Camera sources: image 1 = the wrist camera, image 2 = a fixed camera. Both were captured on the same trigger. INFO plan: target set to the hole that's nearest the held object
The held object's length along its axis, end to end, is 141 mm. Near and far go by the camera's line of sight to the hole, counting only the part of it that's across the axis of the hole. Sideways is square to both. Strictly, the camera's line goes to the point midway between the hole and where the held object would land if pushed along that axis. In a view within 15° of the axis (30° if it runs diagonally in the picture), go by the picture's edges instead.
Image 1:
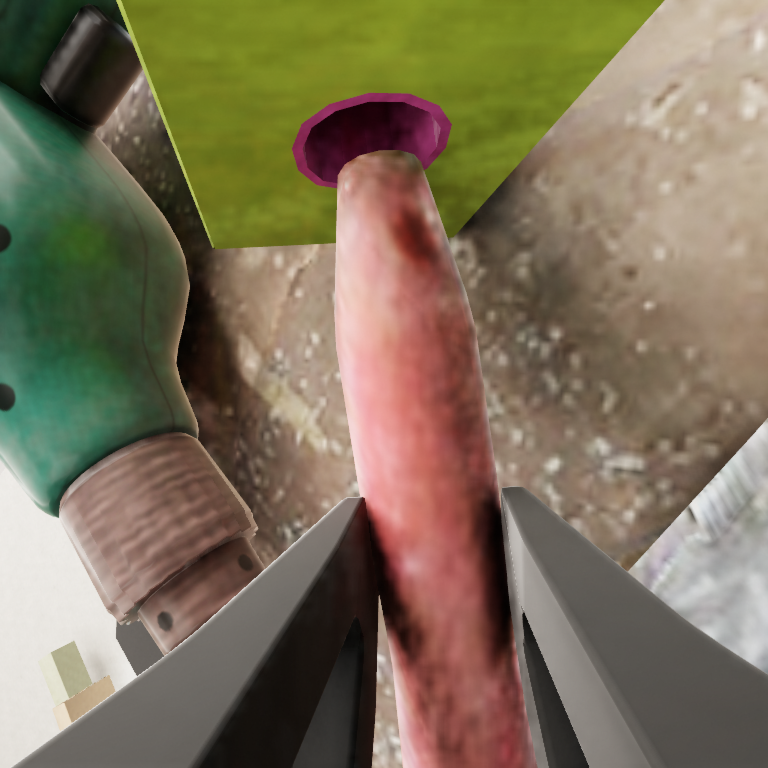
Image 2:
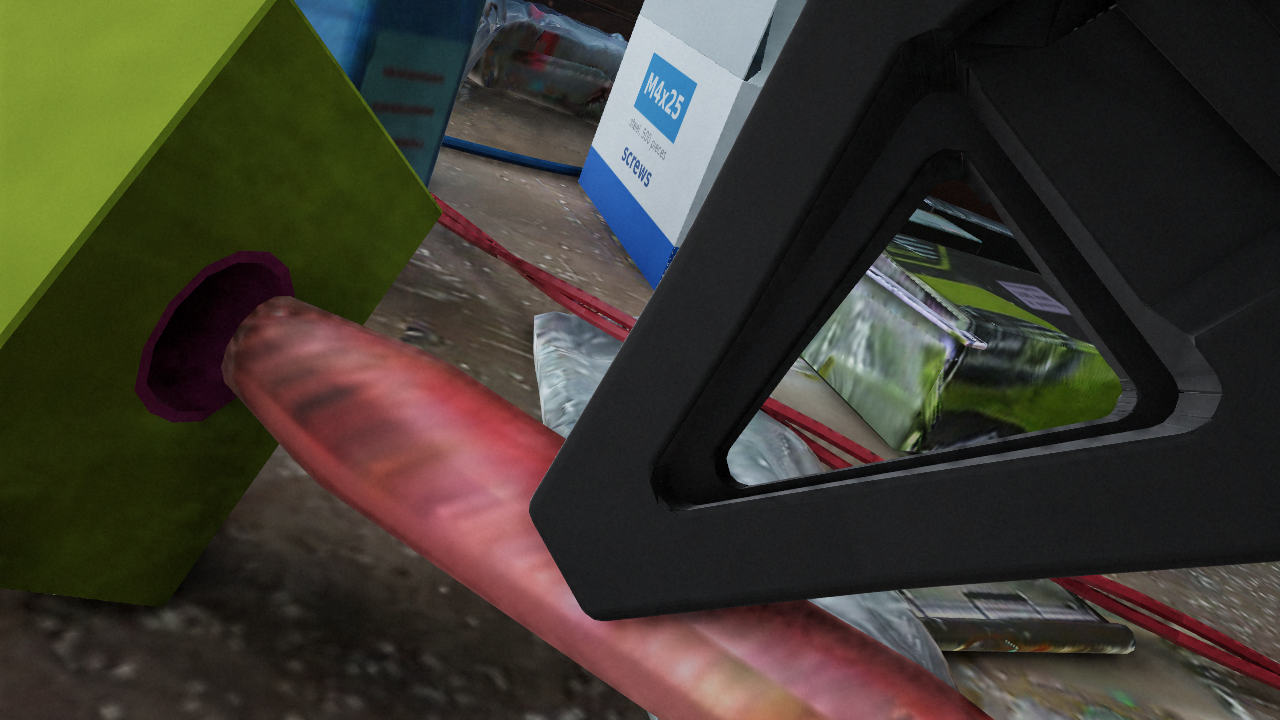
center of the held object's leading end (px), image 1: [378, 175]
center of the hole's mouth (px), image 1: [370, 149]
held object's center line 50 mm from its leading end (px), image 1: [427, 516]
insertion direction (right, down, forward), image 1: [-0.13, -0.99, 0.06]
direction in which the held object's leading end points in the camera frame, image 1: [-0.14, -0.99, 0.04]
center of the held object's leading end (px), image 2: [262, 342]
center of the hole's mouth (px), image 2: [220, 338]
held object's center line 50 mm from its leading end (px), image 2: [578, 552]
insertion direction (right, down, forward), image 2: [-0.84, -0.47, 0.27]
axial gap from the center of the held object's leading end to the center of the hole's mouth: 5.3 mm
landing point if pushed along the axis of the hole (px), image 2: [232, 323]
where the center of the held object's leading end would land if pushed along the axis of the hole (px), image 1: [374, 140]
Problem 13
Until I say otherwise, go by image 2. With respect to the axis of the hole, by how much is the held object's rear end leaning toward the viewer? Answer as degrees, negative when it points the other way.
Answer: -1
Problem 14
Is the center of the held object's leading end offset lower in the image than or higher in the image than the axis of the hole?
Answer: higher
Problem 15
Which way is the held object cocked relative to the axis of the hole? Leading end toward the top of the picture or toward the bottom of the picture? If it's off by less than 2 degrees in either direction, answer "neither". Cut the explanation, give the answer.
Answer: neither
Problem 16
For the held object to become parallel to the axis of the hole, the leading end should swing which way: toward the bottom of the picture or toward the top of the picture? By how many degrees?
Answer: down, 1 degree
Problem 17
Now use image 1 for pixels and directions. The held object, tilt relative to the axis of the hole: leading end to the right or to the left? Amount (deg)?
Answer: left, 1 degree
